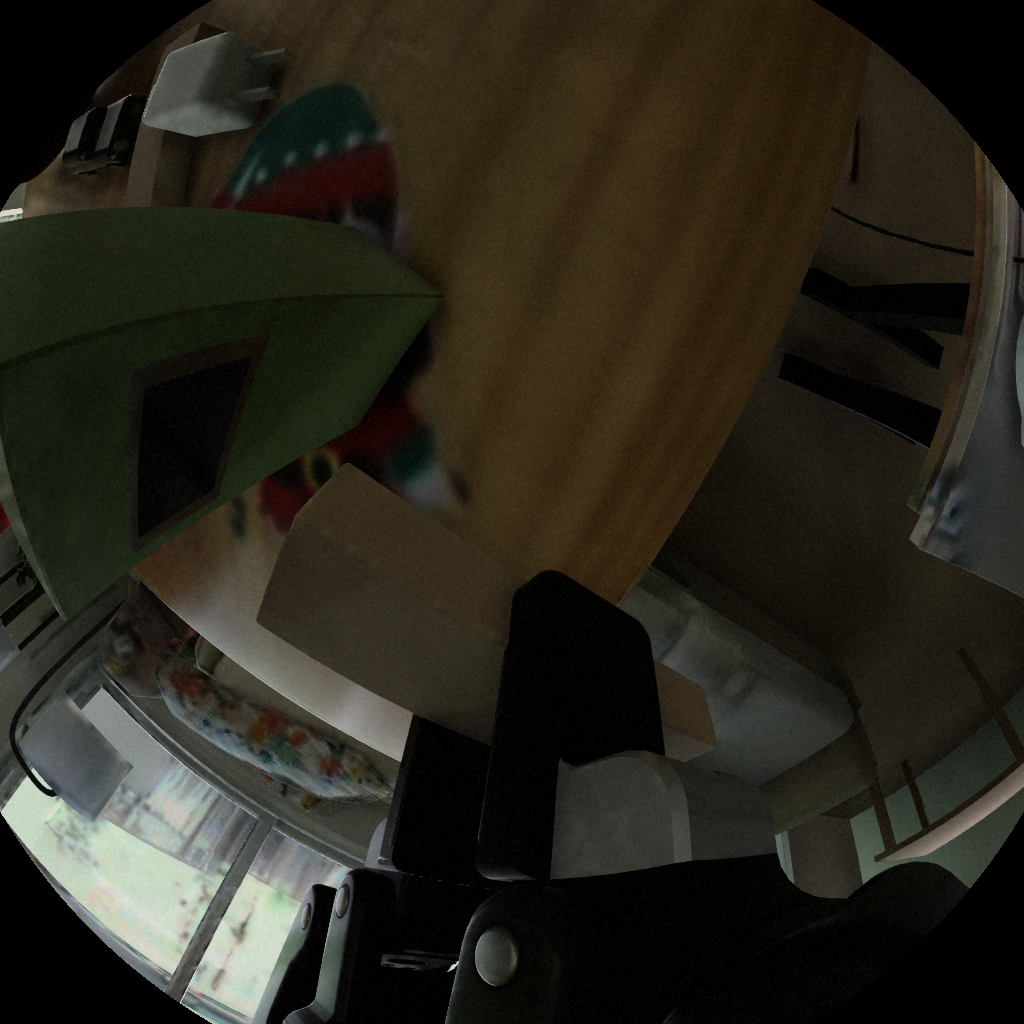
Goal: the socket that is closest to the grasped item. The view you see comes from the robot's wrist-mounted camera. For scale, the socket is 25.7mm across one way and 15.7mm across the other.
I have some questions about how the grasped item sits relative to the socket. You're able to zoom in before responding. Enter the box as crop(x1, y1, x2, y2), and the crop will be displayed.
crop(0, 180, 540, 720)
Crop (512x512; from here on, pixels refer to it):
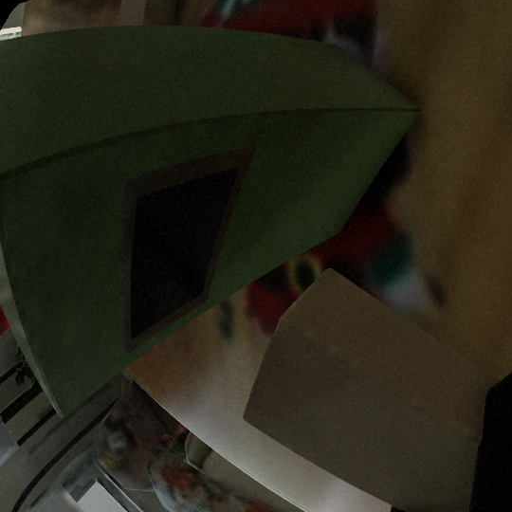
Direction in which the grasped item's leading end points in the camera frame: [-0.79, -0.55, -0.26]
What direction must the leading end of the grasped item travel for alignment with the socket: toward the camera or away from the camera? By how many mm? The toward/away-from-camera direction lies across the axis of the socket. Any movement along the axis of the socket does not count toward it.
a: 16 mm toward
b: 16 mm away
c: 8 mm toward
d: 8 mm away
c
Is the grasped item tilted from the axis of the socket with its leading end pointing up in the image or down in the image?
Down
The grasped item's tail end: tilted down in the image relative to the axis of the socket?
No
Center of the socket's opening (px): x=175, y=257
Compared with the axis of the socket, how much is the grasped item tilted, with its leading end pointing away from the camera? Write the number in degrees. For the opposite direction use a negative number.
-4
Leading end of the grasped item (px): x=279, y=346
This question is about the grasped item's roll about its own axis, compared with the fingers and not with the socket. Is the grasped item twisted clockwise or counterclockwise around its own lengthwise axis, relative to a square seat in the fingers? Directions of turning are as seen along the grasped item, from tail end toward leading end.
Clockwise
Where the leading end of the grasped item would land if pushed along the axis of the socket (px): x=202, y=265
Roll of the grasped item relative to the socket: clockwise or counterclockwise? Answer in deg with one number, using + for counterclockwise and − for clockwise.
-4
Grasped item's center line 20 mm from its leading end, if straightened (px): x=384, y=437
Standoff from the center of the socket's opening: 18 mm
